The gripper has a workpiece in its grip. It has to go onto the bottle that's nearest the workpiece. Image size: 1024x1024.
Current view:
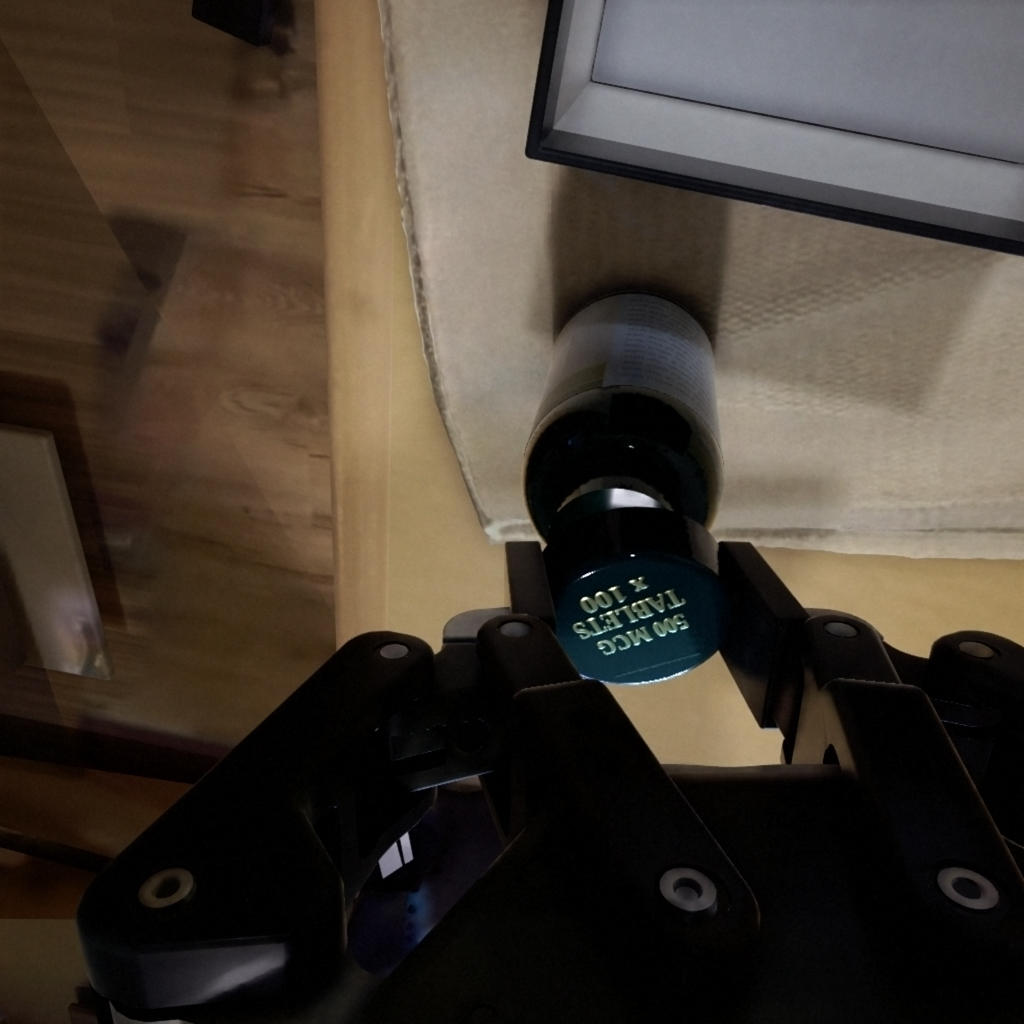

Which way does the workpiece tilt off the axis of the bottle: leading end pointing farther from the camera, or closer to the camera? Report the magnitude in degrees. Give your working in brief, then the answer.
Leading end at (628, 576)
10 mm back along its center line: (633, 611)
If it were straight, that would be at (626, 607)
The difference has a component of 4.6 px farther from the camera
At about 3.8 px/mm, that's 4.6 / 3.8 = 1.2 mm
Its rear end leans asin(1.2 / 10) = 7° that way, so its leading end points closer to the camera
=> Closer, 7°
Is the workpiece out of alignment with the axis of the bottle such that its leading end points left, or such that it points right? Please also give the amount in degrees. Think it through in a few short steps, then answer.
Leading end at (628, 576)
10 mm back along its center line: (633, 611)
If it were straight, that would be at (626, 607)
The difference has a component of 7.3 px right
At about 5.02 px/mm, that's 7.3 / 5.02 = 1.5 mm
Its rear end leans asin(1.5 / 10) = 9° that way, so its leading end points left
=> Left, 9°
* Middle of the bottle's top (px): (615, 546)
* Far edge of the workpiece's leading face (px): (621, 637)
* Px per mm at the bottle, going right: 4.5
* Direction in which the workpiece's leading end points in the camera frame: [0.01, -0.65, 0.76]
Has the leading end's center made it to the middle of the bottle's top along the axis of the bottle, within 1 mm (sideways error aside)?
No
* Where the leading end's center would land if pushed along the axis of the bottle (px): (630, 547)
